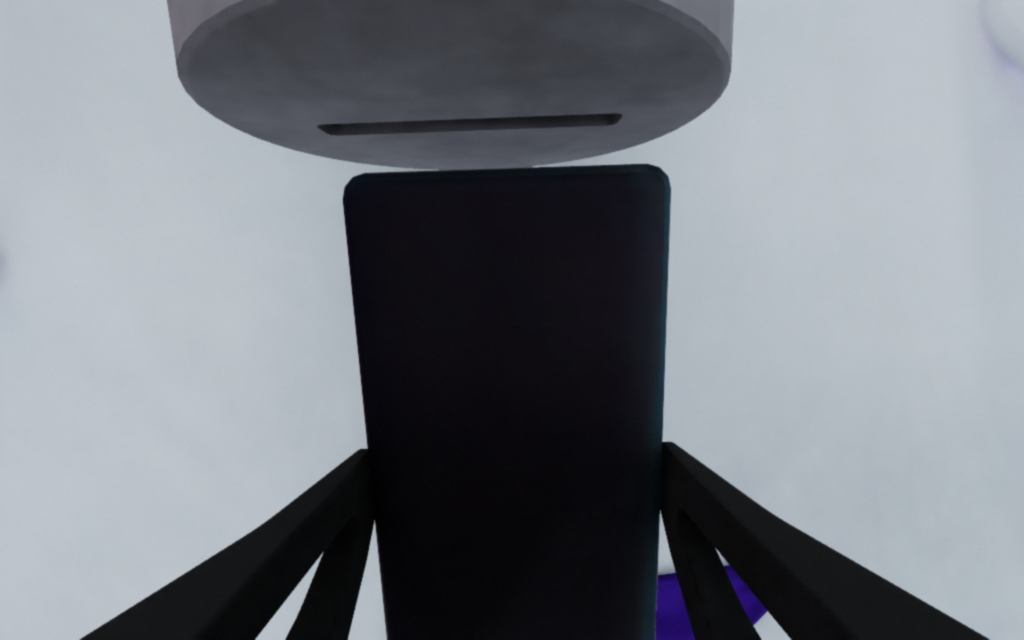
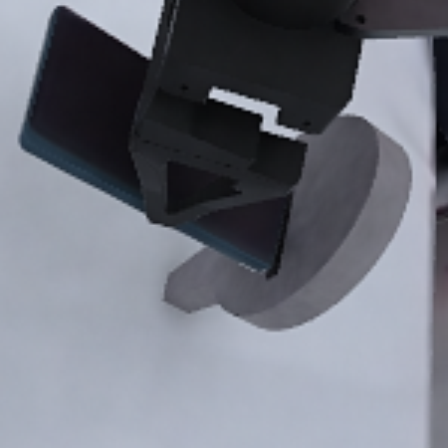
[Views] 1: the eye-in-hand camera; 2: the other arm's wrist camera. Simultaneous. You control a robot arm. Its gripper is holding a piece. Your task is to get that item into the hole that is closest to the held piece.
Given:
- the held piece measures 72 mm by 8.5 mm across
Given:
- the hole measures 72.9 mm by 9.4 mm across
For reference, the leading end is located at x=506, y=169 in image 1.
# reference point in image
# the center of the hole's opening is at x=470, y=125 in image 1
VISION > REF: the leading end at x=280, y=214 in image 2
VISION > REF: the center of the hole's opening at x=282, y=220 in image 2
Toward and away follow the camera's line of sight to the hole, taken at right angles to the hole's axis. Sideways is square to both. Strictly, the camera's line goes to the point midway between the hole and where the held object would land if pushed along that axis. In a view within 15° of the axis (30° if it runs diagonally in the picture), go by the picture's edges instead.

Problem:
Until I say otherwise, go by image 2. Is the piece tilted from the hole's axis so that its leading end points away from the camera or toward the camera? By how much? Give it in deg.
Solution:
1 degree toward

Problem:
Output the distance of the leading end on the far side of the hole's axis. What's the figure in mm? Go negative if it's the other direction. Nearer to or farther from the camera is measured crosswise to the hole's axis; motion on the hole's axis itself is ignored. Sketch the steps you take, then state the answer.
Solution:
Image 2: leading end at x=280, y=214, hole at x=282, y=220
Image 1: leading end at x=506, y=169, hole at x=470, y=125
Let g be the gap along the axis, d the offset away from image 2's camera, and s the offset downward in image 2
s ≈ -1.8 mm
In image 2 it looks 3.0 mm out along the axis: 0.83 g + 0.55 d = 3.0
In image 1 it looks 7.4 mm across the axis (right is positive): -0.62 d + 0.79 s = 7.4
Solving: g = 13.0 mm, d = -14.2 mm
Answer: -14.2

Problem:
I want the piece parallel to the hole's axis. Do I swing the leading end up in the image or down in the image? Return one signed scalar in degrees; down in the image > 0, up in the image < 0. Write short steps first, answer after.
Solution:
Leading end at x=280, y=214
50 mm back along its center line: x=210, y=173
If it were straight, that would be at x=211, y=173
The difference has a component of 1.3 px down in the image
At about 2.3 px/mm, that's 1.3 / 2.3 = 0.6 mm
Its tail end leans asin(0.6 / 50) = 1° that way, so its leading end points up in the image
Answer: 1

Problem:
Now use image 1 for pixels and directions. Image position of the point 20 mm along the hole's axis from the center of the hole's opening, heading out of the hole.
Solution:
x=474, y=209

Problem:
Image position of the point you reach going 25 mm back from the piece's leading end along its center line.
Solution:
x=509, y=282

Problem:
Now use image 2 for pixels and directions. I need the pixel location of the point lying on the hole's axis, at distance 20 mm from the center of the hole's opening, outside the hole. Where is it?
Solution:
x=257, y=205

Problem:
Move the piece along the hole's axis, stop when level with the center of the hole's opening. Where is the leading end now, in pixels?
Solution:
x=297, y=224

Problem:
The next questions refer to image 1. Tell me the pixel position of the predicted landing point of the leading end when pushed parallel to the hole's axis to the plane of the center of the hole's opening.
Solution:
x=503, y=107
